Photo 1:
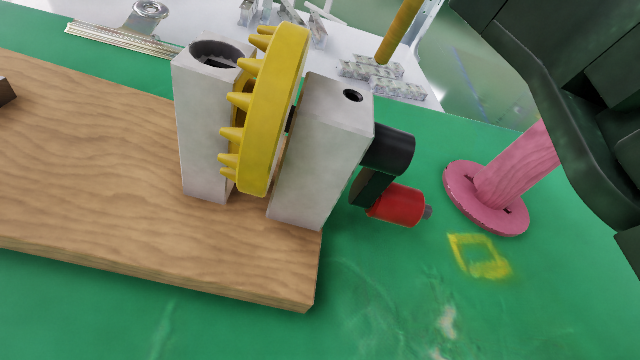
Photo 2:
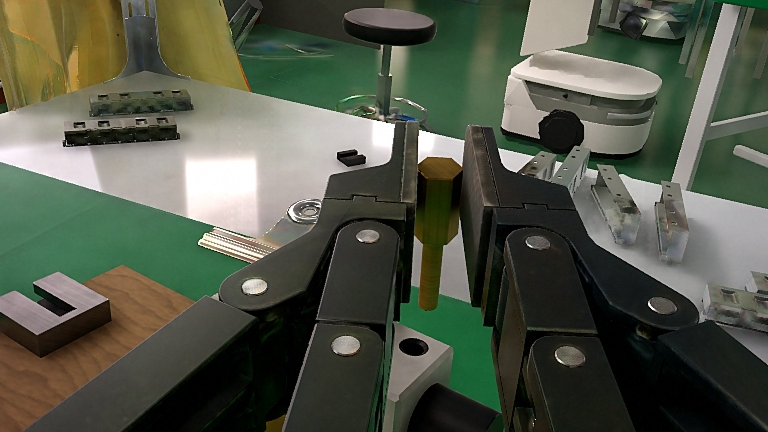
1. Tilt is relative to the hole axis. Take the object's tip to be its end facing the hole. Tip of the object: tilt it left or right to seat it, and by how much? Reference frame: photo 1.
Right by 4°

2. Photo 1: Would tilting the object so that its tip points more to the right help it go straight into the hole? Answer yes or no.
yes

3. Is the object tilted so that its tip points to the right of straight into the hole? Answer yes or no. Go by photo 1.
no

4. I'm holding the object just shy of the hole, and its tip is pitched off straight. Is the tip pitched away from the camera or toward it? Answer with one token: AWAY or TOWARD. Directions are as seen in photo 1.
AWAY

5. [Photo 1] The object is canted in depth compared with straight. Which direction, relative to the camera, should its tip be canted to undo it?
Toward the camera

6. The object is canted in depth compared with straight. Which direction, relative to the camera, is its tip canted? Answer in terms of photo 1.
Away from the camera

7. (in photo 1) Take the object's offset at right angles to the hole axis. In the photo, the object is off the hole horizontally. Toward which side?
The right side

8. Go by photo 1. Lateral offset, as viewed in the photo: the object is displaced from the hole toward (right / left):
Right
